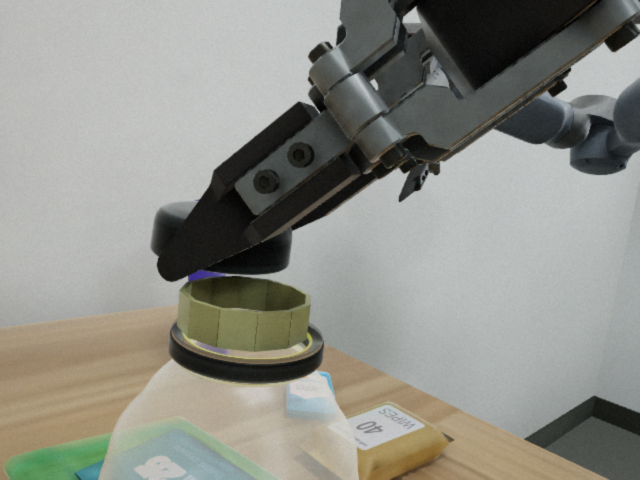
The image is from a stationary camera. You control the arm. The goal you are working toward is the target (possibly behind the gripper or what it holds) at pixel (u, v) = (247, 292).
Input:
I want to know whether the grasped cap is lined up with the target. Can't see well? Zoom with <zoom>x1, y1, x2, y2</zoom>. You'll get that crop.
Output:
<zoom>100, 170, 370, 440</zoom>
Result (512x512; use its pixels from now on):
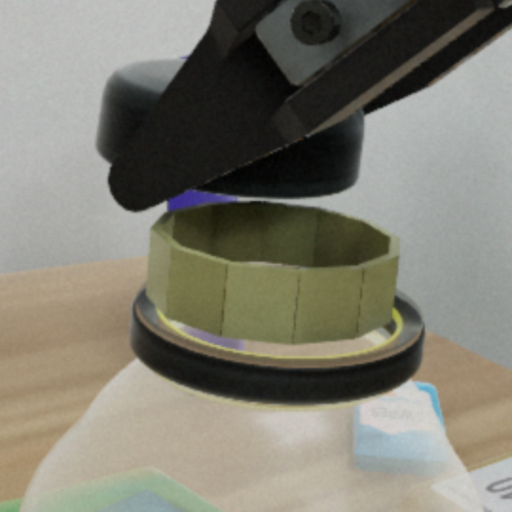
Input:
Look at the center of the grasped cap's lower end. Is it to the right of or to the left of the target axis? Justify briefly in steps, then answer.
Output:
Bottom at [229, 161], target at [279, 232]
Gap along the axis ≈ 5.3 mm
Pushed straight on, it lands at [226, 194]
Its miss has a component of 56.5 px to the left
Scale that way ≈ 6.74 px/mm
Offset = 56.5 / 6.74 = 8.4 mm
Answer: Left
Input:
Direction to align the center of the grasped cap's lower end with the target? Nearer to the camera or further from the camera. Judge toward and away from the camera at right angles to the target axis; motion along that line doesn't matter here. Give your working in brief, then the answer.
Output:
Bottom at [229, 161], target at [279, 232]
Gap along the axis ≈ 5.3 mm
Pushed straight on, it lands at [226, 194]
Its miss has a component of 33.2 px further from the camera
Scale that way ≈ 1.7 px/mm
Offset = 33.2 / 1.7 = 19.5 mm
Answer: Nearer
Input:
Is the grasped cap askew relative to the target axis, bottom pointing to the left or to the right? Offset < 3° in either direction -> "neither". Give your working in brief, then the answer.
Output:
Bottom at [229, 161]
10 mm back along its center line: [237, 100]
If it were straight, that would be at [235, 99]
The difference has a component of 2.8 px to the right
At about 6.51 px/mm, that's 2.8 / 6.51 = 0.4 mm
Its upper end leans asin(0.4 / 10) = 2° that way, so its bottom points to the left
Answer: neither
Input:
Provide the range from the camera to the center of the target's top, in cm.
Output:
15.3 cm
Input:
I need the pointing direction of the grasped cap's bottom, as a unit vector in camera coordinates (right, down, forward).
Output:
[-0.16, 0.97, 0.18]
